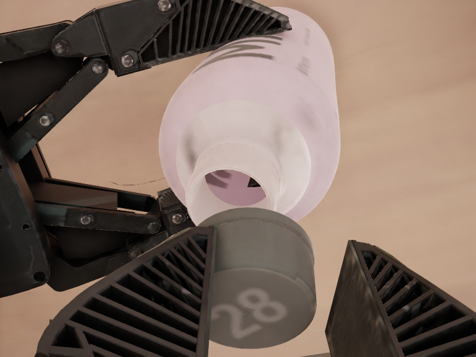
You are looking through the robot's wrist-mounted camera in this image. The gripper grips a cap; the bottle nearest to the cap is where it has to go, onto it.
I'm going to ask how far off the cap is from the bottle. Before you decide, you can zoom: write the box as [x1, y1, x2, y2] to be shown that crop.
[100, 67, 390, 357]
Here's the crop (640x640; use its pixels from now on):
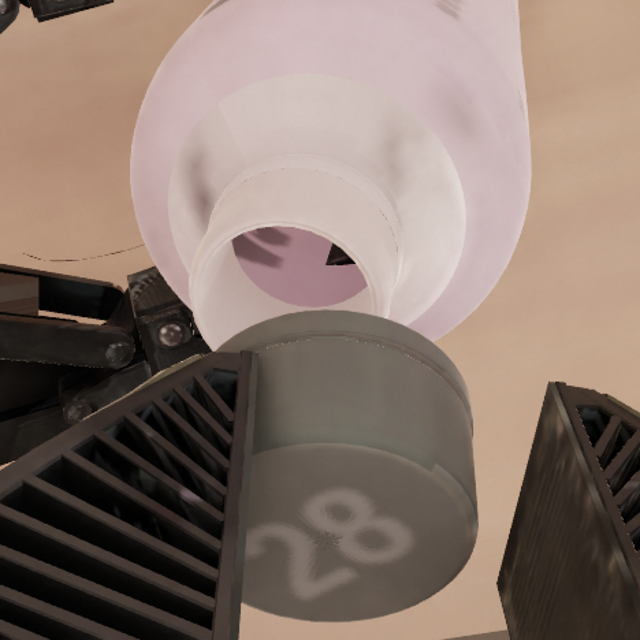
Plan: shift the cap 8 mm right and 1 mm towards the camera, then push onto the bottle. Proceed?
No. That move goes the wrong way. Tilt the cap's back end 9° left and 10° towards the camera, pivoting on its leading end. Move the cap 8 mm left and 1 mm towards the camera. Then push it straight on.
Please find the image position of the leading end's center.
[329, 412]
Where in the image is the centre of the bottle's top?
[284, 305]
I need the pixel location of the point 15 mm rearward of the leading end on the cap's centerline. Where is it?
[328, 523]
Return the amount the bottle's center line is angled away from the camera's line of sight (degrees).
31°
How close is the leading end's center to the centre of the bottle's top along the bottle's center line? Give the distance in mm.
17 mm
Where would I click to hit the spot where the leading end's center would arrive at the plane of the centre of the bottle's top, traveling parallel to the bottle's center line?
[347, 331]
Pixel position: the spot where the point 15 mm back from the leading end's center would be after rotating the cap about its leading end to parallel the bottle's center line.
[310, 500]
